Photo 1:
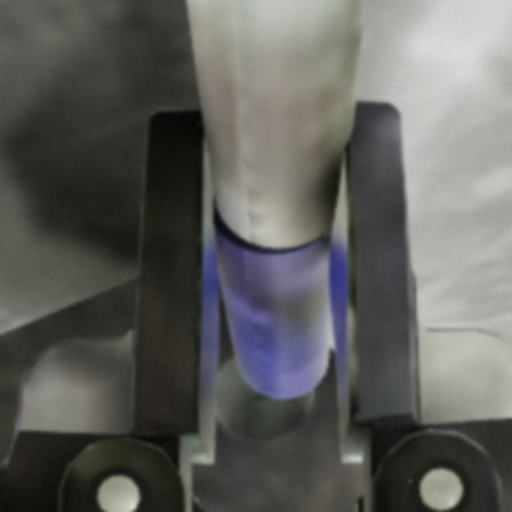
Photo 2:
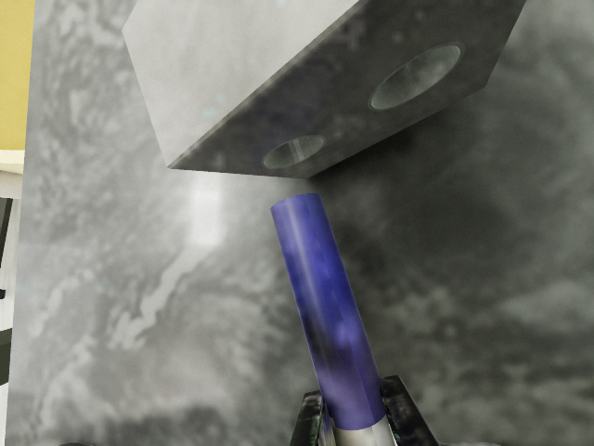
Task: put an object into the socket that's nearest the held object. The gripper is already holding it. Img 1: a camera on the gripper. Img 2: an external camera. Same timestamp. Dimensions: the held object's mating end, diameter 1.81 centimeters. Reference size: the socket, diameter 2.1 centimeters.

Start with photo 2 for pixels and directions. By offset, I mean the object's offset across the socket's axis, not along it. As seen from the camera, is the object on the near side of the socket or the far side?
far

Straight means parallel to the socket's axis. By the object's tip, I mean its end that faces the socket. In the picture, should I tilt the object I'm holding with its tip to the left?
Yes

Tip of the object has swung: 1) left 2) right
2

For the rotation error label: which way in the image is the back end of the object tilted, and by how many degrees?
Left, 2°

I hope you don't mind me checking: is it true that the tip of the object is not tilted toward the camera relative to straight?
Yes

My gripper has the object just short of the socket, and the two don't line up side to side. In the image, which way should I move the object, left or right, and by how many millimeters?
Right, 5 mm

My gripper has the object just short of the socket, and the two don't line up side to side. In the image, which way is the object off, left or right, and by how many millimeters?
Left, 5 mm
